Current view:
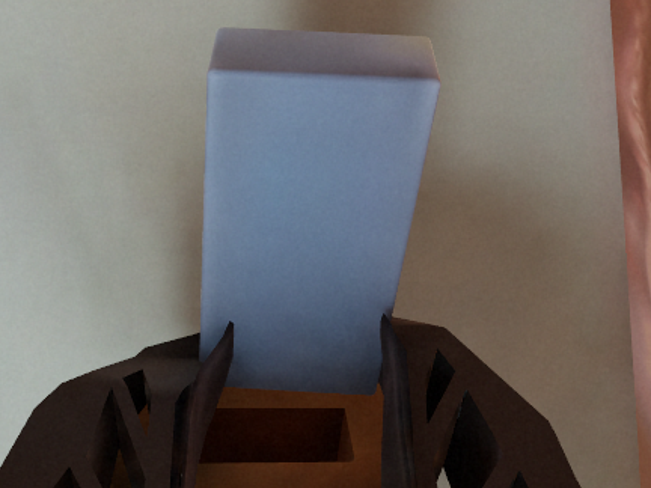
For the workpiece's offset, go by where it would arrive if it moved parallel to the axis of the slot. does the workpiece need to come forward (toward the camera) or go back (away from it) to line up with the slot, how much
forward, 2.9 mm

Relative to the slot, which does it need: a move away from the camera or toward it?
toward

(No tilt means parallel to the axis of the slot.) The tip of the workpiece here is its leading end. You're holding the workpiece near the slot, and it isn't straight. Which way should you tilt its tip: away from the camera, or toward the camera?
toward

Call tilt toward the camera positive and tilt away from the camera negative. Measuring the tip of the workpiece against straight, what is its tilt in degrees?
-6°

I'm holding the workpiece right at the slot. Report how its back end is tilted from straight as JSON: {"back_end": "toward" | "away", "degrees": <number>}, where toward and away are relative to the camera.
{"back_end": "toward", "degrees": 6}

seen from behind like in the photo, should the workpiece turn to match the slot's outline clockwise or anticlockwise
anticlockwise

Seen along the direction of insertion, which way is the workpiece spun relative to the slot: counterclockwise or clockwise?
It's spun clockwise.

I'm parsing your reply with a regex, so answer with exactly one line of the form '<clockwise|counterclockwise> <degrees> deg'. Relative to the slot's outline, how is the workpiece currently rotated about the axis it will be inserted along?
clockwise 6 deg

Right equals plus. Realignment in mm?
-2.7 mm

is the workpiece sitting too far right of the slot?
yes
